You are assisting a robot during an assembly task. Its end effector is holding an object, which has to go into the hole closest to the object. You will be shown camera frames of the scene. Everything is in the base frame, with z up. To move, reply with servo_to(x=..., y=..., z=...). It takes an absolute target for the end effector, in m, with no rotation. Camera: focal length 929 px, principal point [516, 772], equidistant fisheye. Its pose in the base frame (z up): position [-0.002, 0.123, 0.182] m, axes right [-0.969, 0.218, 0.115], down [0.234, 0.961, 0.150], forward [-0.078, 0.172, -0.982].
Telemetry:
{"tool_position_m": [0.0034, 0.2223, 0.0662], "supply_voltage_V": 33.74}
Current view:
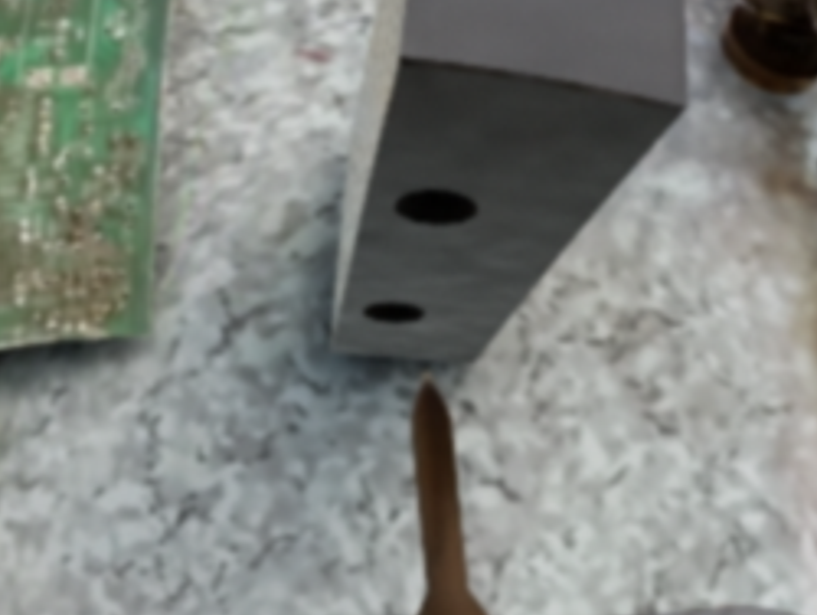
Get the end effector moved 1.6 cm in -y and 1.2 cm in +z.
servo_to(x=0.0034, y=0.2063, z=0.0782)
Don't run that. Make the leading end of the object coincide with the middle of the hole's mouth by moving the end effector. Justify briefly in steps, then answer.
Now at [0.0034, 0.2223, 0.0662]
Move by [-0.0056, -0.0208, -0.0002]
x: 0.0034 - 0.0056 = -0.0022
y: 0.2223 - 0.0208 = 0.2015
z: 0.0662 - 0.0002 = 0.0660
Answer: servo_to(x=-0.0022, y=0.2015, z=0.0660)
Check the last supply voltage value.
33.74 V
